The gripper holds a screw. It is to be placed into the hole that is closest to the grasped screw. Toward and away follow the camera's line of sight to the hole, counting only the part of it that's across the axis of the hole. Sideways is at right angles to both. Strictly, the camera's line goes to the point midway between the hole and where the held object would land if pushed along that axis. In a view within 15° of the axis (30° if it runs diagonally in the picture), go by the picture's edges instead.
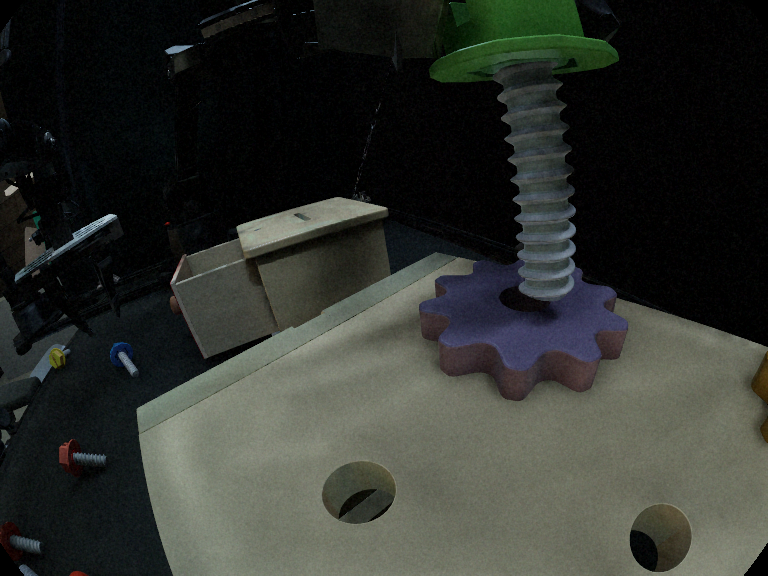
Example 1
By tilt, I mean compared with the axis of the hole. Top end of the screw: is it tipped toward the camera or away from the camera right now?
toward

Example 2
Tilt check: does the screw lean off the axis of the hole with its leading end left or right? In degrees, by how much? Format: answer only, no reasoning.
right, 4.2 deg

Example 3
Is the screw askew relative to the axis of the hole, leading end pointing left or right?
right

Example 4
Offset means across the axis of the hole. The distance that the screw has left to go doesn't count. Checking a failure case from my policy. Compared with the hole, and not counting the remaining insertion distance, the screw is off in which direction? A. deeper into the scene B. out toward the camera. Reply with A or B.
B

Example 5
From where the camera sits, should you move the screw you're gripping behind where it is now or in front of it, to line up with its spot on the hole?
Behind

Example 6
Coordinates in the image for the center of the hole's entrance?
[525, 297]

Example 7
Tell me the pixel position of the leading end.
[542, 292]

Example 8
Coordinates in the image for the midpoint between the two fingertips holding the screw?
[543, 29]

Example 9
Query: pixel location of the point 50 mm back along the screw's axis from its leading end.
[516, 50]

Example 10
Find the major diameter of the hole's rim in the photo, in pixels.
51 px

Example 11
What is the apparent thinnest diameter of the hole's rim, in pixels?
26 px

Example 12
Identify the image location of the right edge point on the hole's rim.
[551, 299]

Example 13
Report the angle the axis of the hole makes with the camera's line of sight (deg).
61.0 deg

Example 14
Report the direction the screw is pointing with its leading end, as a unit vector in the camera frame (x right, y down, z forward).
[0.23, 0.86, 0.45]

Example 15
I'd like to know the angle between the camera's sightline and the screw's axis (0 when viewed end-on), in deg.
59.1 deg

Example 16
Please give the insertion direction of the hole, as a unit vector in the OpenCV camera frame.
[0.14, 0.89, 0.44]

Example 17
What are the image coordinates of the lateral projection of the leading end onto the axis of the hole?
[526, 276]

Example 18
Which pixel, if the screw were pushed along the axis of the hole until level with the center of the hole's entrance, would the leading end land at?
[540, 314]
